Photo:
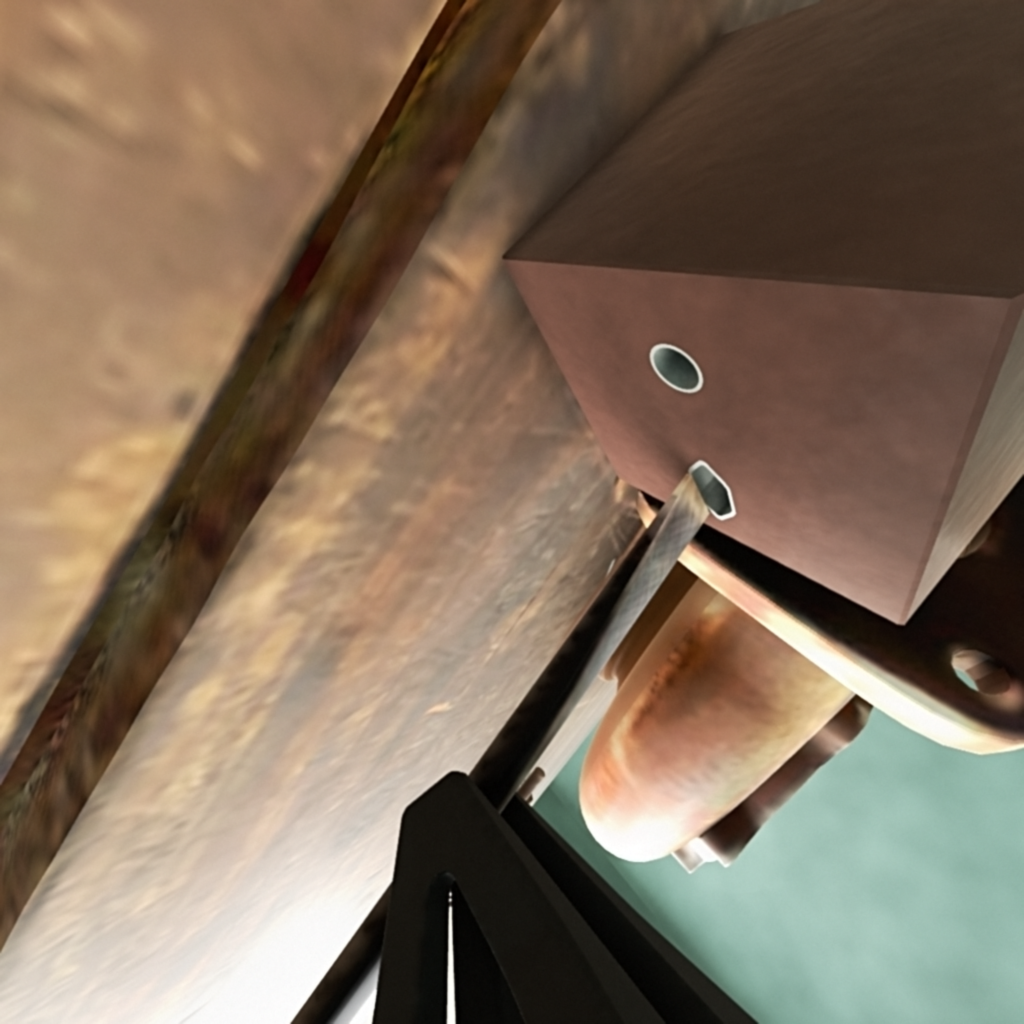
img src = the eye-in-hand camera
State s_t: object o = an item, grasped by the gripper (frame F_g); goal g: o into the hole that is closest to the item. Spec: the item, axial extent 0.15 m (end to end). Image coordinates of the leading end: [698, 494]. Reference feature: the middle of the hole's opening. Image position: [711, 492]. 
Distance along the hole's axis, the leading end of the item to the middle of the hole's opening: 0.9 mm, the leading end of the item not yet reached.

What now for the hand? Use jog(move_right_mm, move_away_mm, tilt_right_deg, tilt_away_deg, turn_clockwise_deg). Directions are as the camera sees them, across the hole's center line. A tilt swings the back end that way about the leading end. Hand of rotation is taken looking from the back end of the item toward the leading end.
jog(1.7, -2.9, -5, -2, 0)
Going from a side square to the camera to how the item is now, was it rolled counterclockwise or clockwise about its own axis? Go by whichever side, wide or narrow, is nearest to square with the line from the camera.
Counterclockwise
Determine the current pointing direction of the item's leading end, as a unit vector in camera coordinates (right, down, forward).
[0.60, -0.79, 0.09]
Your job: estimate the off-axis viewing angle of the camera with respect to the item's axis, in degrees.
70°
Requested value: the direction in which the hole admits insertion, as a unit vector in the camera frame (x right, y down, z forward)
[0.68, -0.73, 0.09]
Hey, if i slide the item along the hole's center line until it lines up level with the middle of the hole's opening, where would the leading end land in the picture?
[701, 491]
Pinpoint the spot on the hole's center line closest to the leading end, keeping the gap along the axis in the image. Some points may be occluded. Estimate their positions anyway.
[709, 495]
